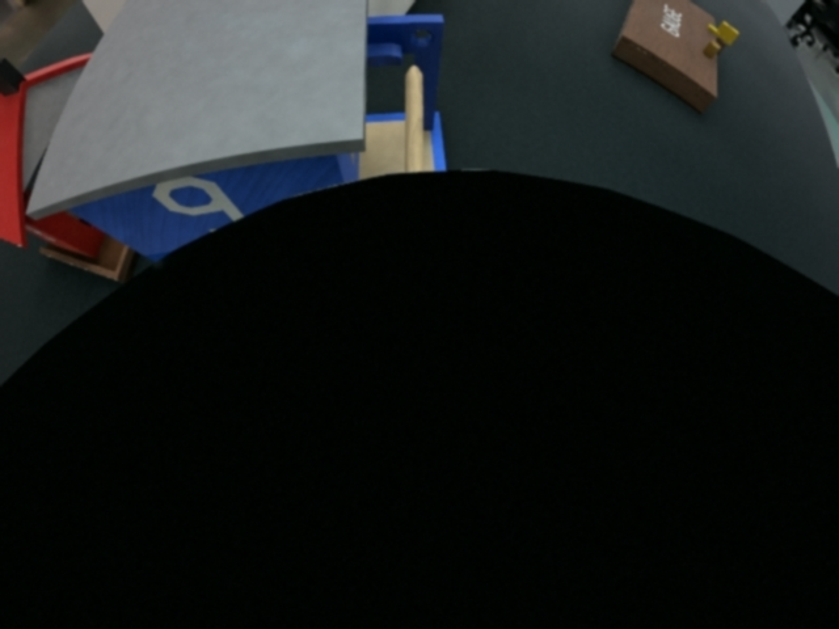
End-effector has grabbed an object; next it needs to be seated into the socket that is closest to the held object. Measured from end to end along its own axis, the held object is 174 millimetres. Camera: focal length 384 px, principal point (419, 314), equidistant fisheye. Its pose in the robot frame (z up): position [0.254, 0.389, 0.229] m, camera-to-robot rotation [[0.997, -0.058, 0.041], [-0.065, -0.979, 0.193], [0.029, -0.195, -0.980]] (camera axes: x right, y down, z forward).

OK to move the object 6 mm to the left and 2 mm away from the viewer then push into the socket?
No. That move goes the wrong way. Tilt the object's rear end 4.2 degrees to the right and 10.3 degrees toward the viewer, pivoting on its leading end. Shift the object 6 mm to the right and 2 mm away from the viewer. Then push it straight in.
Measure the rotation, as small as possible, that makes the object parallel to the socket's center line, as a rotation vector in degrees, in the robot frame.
[-11, 0, 3]
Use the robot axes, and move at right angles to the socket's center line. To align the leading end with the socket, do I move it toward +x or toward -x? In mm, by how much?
+x, 6 mm
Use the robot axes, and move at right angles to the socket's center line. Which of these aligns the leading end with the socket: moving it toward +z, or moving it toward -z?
-z
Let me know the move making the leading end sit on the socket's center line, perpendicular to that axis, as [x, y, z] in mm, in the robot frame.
[5.9, 0.0, -1.9]
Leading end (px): (414, 67)
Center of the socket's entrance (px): (422, 38)
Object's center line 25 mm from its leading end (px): (414, 108)
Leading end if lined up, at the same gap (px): (426, 69)
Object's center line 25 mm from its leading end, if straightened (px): (417, 102)
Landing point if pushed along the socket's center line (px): (411, 35)
